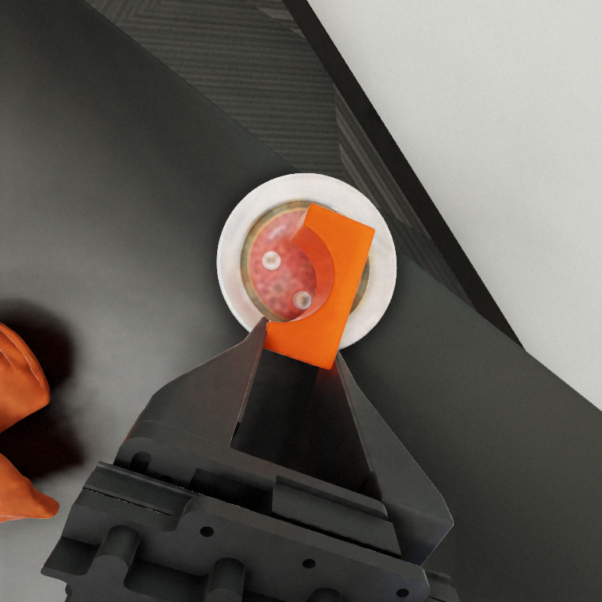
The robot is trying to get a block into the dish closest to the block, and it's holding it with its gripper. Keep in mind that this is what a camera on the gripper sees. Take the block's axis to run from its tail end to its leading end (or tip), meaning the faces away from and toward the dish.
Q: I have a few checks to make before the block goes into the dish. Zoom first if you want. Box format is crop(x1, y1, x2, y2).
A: crop(130, 100, 500, 470)
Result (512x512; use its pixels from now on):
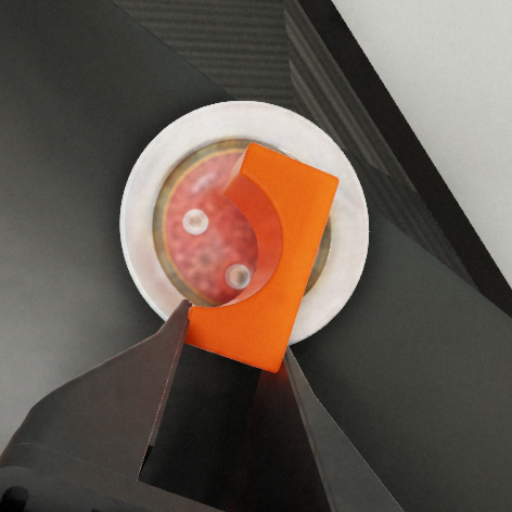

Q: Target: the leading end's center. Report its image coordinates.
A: [242, 266]

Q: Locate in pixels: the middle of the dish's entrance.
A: [249, 225]

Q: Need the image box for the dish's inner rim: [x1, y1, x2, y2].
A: [126, 107, 363, 346]

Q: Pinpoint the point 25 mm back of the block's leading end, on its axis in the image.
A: [261, 257]

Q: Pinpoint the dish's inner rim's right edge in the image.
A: [365, 228]

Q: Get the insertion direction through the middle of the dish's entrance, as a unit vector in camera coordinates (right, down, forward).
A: [-0.17, 0.05, 0.98]

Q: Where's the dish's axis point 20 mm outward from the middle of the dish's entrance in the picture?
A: [262, 216]

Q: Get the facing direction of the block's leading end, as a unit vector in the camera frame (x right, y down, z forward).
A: [-0.21, 0.09, 0.97]

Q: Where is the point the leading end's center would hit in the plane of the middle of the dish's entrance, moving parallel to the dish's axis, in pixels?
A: [240, 267]

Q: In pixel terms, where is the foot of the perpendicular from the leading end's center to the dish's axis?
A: [251, 224]

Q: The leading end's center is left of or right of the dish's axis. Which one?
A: Left

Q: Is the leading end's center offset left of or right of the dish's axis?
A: Left

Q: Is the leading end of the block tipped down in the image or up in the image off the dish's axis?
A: Down

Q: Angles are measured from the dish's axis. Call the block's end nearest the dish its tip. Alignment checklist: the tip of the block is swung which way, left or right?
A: left

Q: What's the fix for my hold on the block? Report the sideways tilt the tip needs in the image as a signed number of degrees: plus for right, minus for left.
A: 2°

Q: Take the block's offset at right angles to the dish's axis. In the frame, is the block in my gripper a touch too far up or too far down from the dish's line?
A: down

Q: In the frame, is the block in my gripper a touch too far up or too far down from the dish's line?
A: down
